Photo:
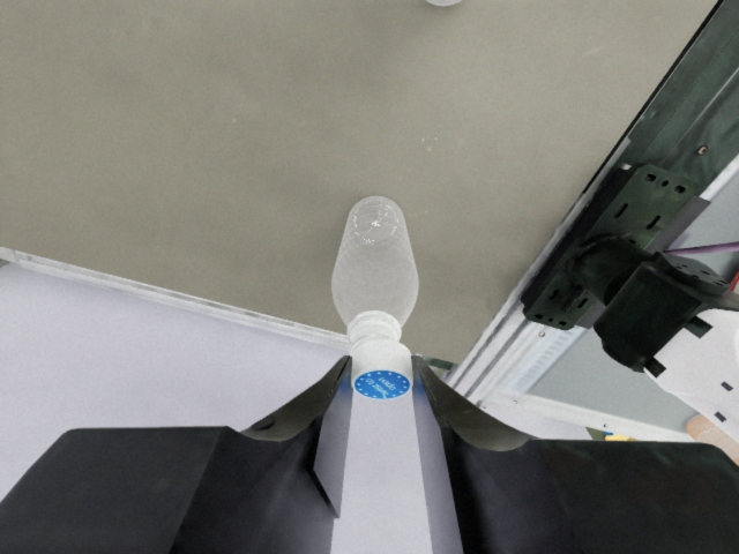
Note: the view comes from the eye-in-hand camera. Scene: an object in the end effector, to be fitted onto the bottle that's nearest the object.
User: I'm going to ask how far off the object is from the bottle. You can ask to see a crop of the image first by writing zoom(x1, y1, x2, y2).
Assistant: zoom(330, 280, 450, 400)
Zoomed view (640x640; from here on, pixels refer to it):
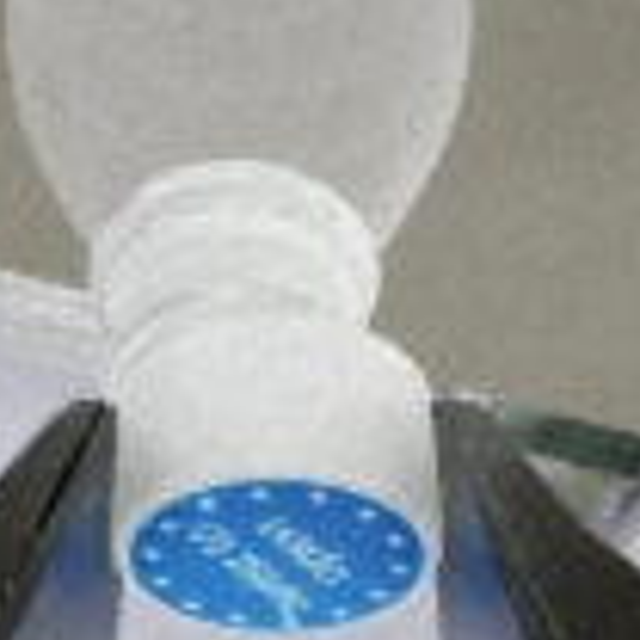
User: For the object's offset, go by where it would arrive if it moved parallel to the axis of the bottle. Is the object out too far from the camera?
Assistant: No
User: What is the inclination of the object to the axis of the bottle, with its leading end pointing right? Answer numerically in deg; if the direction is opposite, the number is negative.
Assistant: 0
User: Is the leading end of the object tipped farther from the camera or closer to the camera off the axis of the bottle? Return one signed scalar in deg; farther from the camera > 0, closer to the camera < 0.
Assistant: -9
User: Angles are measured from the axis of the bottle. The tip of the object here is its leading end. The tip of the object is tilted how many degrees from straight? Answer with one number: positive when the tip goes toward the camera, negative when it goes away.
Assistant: +9°
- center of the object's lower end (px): (274, 410)
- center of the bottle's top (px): (231, 413)
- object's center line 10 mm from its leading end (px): (275, 505)
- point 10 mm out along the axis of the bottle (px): (229, 493)
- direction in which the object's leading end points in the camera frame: [0.02, -0.65, 0.76]
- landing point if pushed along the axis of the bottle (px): (274, 375)
